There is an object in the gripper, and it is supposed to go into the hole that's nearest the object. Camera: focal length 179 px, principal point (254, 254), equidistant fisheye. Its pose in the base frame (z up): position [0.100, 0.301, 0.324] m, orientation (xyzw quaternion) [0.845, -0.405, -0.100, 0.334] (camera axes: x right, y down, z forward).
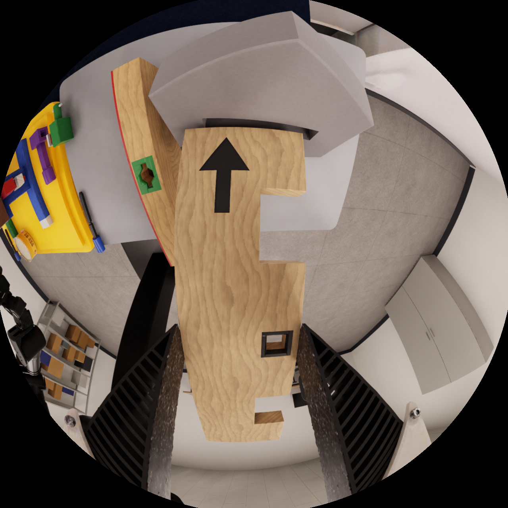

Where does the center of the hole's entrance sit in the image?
(261, 126)
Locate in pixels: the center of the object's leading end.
(243, 133)
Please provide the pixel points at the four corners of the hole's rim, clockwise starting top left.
(202, 118), (319, 131), (309, 140), (204, 130)
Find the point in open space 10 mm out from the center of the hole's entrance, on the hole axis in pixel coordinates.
(261, 139)
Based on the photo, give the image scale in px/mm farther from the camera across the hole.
0.7
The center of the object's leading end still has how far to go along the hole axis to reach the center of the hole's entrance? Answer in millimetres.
5.7 mm
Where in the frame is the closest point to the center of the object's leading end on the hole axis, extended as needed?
(261, 134)
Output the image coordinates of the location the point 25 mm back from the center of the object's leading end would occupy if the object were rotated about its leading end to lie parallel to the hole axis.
(242, 168)
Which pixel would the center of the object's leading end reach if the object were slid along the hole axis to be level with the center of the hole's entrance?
(244, 125)
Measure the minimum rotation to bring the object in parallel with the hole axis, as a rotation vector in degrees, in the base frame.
[3, -5, 0]
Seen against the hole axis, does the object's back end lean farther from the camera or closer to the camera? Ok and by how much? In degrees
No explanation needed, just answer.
6 deg closer
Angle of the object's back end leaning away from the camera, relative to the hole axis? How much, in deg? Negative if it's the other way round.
-6
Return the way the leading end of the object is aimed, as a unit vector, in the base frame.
[0.66, 0.47, -0.59]
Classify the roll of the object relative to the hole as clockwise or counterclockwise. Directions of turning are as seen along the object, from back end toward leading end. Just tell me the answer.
Counterclockwise
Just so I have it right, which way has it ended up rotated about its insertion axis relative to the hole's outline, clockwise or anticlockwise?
Anticlockwise
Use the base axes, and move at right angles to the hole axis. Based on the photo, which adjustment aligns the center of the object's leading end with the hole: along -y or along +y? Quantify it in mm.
8.7 mm -y
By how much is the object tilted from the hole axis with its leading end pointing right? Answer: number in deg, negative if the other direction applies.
-1
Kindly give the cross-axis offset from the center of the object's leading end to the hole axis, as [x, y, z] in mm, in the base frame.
[6.5, -8.7, 0.5]
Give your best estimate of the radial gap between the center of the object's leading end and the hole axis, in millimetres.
10.9
